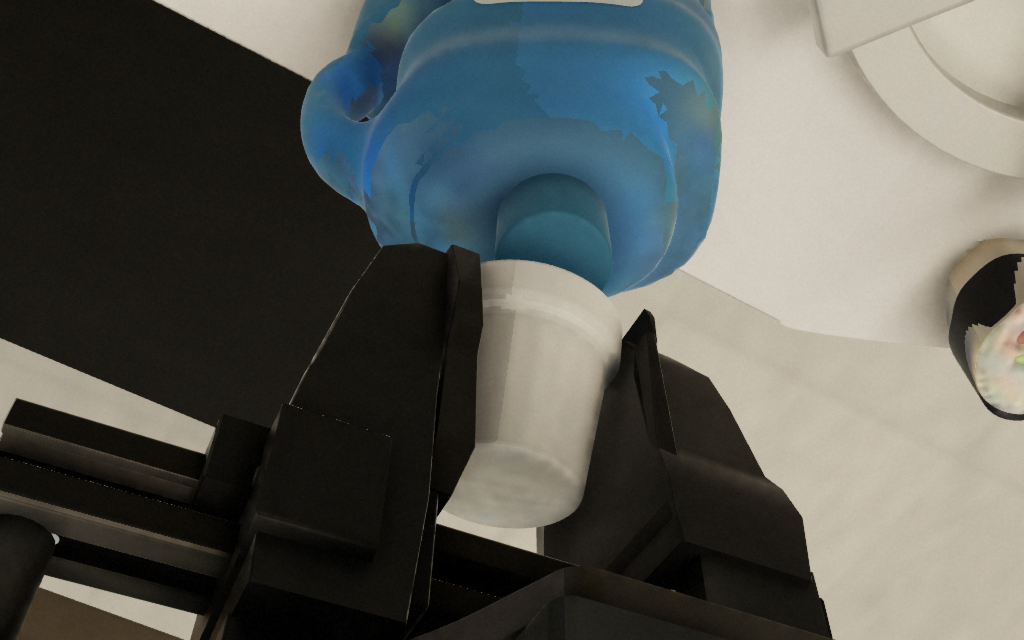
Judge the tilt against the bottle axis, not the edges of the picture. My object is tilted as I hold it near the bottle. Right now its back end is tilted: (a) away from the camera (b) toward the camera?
a

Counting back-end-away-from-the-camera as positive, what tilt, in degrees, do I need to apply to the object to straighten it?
-20 degrees

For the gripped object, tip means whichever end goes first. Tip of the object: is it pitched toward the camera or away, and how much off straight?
Toward, 20°

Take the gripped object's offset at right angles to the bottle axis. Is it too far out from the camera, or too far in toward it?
Too far out from the camera, 4 mm.

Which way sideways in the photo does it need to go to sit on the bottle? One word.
right

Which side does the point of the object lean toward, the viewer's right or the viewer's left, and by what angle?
The viewer's right, 7°

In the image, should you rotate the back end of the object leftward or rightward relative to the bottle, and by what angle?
Rightward, 7°

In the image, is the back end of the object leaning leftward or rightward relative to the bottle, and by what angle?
Leftward, 7°
